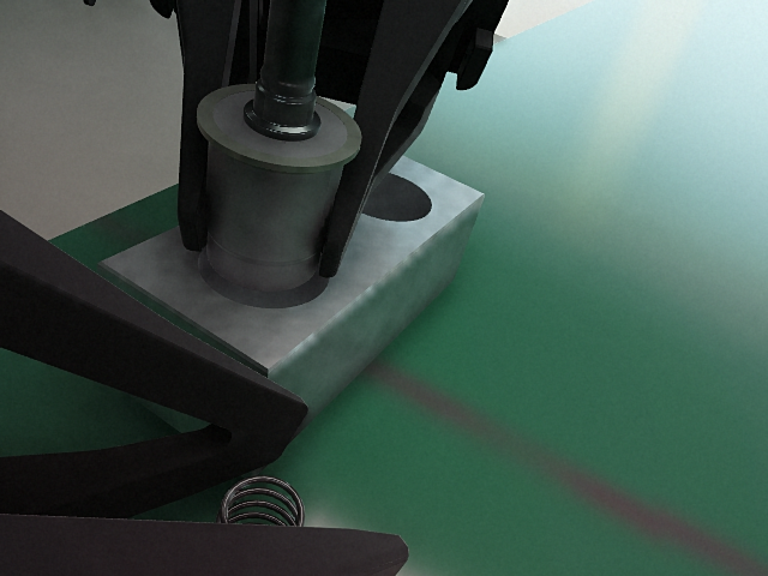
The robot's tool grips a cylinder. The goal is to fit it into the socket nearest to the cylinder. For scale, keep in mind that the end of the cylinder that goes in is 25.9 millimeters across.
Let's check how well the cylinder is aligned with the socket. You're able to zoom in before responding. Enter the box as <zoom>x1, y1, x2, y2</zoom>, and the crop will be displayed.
<zoom>20, 0, 460, 440</zoom>
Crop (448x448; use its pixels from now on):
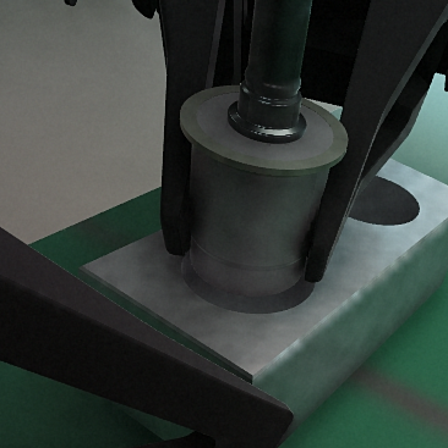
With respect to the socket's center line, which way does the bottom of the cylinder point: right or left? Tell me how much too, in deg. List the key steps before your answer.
Bottom at [248, 259]
50 mm back along its center line: [279, 29]
If it were straight, that would be at [280, 22]
The difference has a component of 0.0 px right
At about 6.08 px/mm, that's 0.0 / 6.08 = 0.0 mm
Its rear end leans asin(0.0 / 50) = 0° that way
Answer: 0 deg
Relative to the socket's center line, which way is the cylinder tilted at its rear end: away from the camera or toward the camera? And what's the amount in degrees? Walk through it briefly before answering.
Bottom at [248, 259]
50 mm back along its center line: [279, 29]
If it were straight, that would be at [280, 22]
The difference has a component of 6.2 px toward the camera
At about 1.65 px/mm, that's 6.2 / 1.65 = 3.8 mm
Its rear end leans asin(3.8 / 50) = 4° that way, so its bottom points away from the camera
Answer: toward, 4 deg
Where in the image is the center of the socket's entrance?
[250, 270]
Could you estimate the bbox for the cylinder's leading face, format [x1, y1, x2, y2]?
[189, 225, 303, 297]
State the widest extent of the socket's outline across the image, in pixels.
135 px
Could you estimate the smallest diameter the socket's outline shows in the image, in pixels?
78 px
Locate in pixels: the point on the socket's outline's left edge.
[181, 261]
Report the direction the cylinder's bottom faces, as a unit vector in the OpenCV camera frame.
[-0.23, 0.73, 0.64]
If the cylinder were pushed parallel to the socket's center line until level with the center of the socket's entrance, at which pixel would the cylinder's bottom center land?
[246, 270]
